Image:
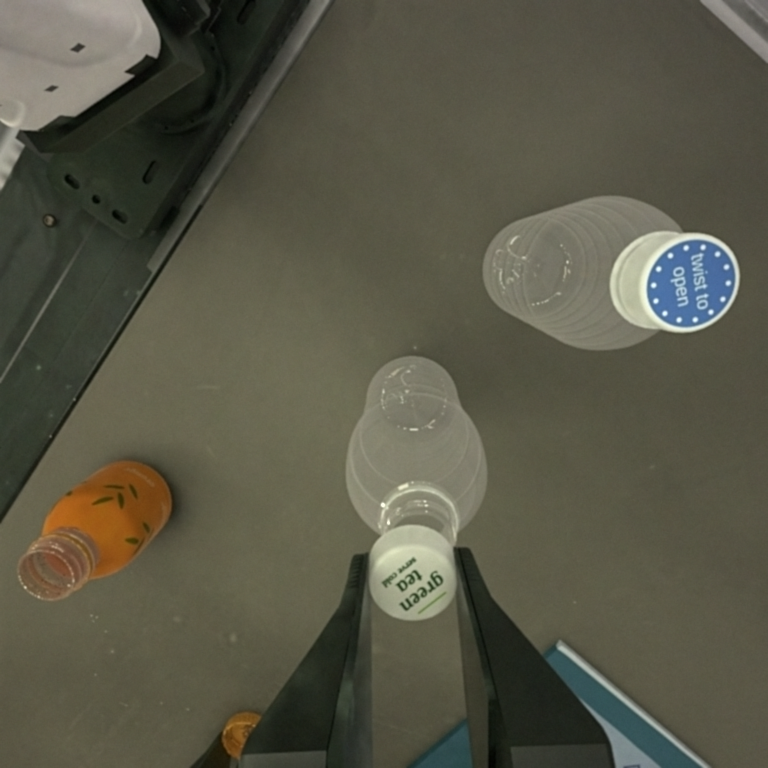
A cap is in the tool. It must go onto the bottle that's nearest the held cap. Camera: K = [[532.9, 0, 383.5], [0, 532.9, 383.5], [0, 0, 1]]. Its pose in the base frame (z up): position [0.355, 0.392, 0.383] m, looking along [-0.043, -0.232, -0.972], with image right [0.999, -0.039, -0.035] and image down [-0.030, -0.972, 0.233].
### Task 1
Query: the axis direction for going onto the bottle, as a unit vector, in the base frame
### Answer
[0.00, 0.00, -1.00]
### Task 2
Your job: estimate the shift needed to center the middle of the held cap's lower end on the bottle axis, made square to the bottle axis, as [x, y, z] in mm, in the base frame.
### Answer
[3.2, 5.0, 0.0]
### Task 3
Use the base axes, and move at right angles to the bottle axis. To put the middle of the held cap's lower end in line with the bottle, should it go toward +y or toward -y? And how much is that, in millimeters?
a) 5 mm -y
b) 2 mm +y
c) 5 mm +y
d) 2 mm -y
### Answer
c
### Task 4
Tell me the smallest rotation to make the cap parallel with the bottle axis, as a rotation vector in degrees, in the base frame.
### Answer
[-3, -1, 0]
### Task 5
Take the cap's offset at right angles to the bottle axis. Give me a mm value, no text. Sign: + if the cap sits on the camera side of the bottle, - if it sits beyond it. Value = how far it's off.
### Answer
-5
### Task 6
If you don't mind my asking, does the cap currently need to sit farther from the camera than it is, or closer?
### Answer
closer
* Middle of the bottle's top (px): (419, 541)
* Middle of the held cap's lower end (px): (411, 562)
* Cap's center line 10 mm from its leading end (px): (412, 580)
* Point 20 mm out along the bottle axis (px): (421, 573)
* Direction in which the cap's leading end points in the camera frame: [0.01, -0.28, 0.96]
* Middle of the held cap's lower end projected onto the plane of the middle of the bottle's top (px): (411, 554)
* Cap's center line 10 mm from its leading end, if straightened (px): (412, 579)
